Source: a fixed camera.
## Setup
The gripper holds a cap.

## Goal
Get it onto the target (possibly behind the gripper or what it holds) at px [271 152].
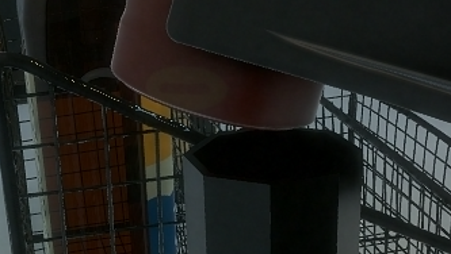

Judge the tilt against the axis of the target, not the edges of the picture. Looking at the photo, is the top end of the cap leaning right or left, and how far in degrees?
Right, 18°
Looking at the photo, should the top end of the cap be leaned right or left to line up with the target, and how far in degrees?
Left, 18°
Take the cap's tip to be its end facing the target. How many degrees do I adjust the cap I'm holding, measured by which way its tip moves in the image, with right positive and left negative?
18°
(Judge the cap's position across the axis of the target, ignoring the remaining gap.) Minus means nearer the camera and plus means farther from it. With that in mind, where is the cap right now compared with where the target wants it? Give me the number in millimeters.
+2.2 mm
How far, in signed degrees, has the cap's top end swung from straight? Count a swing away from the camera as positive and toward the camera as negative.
+4°
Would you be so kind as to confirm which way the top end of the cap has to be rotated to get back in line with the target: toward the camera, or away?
Toward
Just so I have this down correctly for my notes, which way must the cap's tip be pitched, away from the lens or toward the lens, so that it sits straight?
Away
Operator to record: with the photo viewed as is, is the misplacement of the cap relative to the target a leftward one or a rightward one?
Leftward
